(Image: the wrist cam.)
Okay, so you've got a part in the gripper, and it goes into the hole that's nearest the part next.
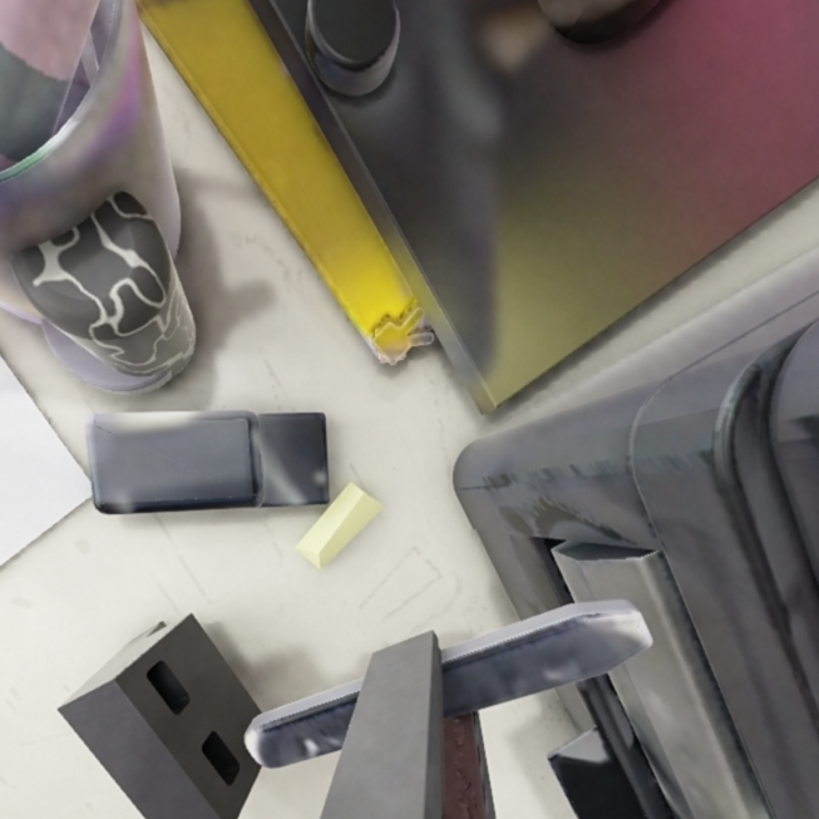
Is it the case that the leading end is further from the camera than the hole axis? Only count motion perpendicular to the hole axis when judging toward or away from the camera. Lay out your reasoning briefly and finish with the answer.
Leading end at (253,745), hole at (221,758)
Gap along the axis ≈ 18.4 mm
Pushed straight in, it lands at (215,760)
Its miss has a component of 6.3 px nearer to the camera
Scale that way ≈ 1.98 px/mm
Offset = 6.3 / 1.98 = 3.2 mm
=> no
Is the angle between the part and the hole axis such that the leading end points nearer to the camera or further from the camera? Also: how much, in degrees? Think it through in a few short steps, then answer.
If it were straight, the part would be seen about 51° from end-on
It's seen about 51° from end-on
Its tail end leans 51 - 51 = 0°
=> 0 deg
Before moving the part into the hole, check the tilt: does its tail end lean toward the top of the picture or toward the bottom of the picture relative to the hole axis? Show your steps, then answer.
Leading end at (253,745)
50 mm back along its center line: (377,705)
If it were straight, that would be at (375,700)
The difference has a component of 5.8 px toward the bottom of the picture
At about 3.43 px/mm, that's 5.8 / 3.43 = 1.7 mm
Its tail end leans asin(1.7 / 50) = 2° that way, so its leading end points toward the top of the picture
=> down
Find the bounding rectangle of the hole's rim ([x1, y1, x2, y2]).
[199, 728, 241, 788]
